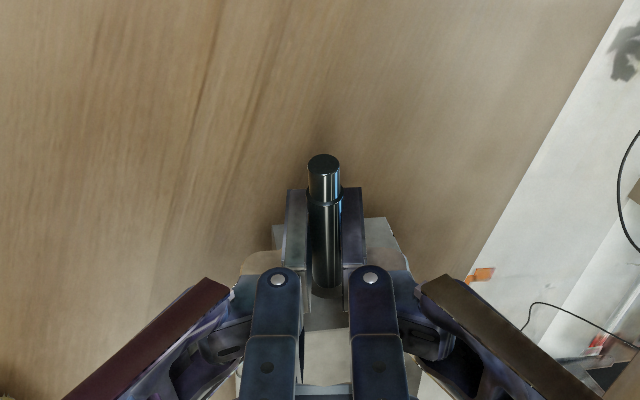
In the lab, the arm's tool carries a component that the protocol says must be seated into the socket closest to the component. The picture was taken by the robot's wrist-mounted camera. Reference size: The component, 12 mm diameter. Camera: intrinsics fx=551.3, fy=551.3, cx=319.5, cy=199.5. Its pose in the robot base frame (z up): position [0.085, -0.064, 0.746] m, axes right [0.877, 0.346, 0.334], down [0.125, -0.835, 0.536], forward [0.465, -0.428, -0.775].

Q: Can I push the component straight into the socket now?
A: Not yet. Swing the component's rear end 4° to the right and 13° away from the viewer, pivoting on its leading end. Then push it straight in.
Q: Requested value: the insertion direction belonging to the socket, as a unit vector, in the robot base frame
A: [0.33, -0.94, 0.00]
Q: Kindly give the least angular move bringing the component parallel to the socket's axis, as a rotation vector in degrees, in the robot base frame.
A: [-10, -4, -9]
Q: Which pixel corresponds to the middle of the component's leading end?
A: (328, 275)
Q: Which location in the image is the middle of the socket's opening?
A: (327, 283)
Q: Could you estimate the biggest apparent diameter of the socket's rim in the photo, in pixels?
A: 44 px
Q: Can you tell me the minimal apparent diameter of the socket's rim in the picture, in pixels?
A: 30 px
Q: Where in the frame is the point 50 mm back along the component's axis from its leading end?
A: (324, 179)
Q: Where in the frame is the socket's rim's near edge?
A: (326, 298)
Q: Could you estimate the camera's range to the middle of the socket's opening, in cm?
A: 20.8 cm
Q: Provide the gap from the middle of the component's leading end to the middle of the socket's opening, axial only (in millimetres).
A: 3.4 mm
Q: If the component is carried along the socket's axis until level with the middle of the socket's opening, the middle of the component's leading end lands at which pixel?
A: (328, 282)
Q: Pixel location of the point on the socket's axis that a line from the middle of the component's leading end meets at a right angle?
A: (327, 276)
